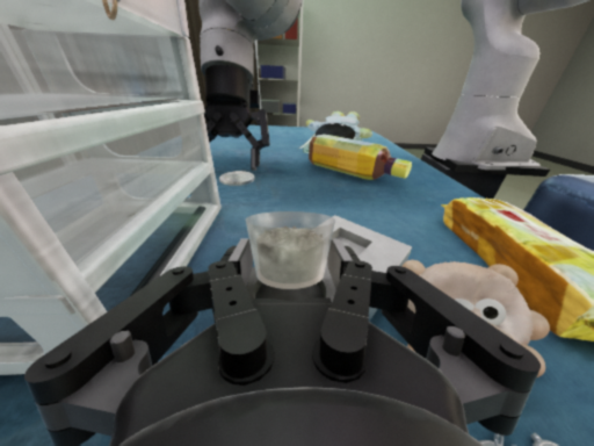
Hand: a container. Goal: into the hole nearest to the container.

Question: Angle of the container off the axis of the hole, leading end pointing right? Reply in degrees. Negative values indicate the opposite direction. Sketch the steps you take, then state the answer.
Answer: Leading end at (290, 274)
30 mm back along its center line: (290, 233)
If it were straight, that would be at (291, 239)
The difference has a component of 0.9 px left
At about 1.51 px/mm, that's 0.9 / 1.51 = 0.6 mm
Its top leans asin(0.6 / 30) = 1° that way, so its leading end points right
Final answer: 1

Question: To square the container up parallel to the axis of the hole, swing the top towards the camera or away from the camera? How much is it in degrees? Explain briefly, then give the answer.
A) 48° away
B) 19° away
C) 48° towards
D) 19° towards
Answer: If it were straight, the container would be seen about 46° from end-on
It's seen about 65° from end-on
Its top leans 65 - 46 = 19° away from the camera, so its leading end points towards the camera
Final answer: D

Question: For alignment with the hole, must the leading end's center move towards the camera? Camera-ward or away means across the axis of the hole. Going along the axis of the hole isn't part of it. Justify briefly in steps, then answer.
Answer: Leading end at (290, 274), hole at (290, 288)
Gap along the axis ≈ 8.3 mm
Pushed straight in, it lands at (290, 282)
Its miss has a component of 6.6 px away from the camera
Scale that way ≈ 1.06 px/mm
Offset = 6.6 / 1.06 = 6.2 mm
Final answer: Yes
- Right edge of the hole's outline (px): (326, 289)
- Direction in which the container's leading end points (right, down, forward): [-0.01, 0.98, 0.21]
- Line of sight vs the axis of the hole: 42°
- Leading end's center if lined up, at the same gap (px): (290, 280)
